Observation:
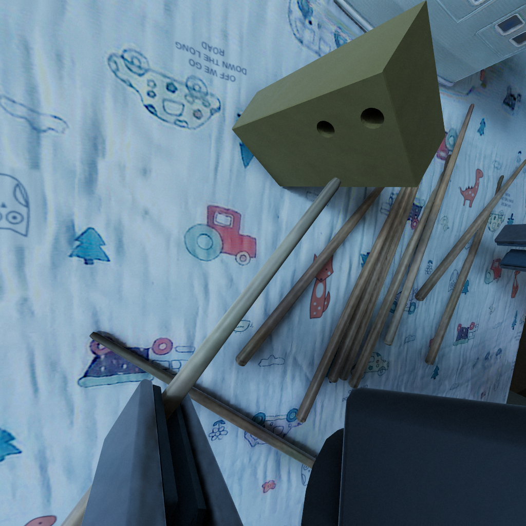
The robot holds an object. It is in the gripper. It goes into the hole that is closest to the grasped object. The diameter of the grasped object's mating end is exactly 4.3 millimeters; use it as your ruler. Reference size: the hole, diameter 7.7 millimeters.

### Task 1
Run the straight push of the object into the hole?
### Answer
Not yet. Tilt the object's rear end 6.4 degrees right and 10.3 degrees to the near side, pivoting on its leading end. Then guide it straight in.
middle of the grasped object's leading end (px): (337, 180)
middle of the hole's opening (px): (372, 118)
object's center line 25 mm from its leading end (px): (288, 244)
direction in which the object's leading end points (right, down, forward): [0.60, -0.79, -0.07]
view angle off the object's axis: 68.4 degrees
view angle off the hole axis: 45.4 degrees
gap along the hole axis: 24.9 mm
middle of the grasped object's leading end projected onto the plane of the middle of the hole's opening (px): (375, 118)
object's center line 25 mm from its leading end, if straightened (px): (297, 247)
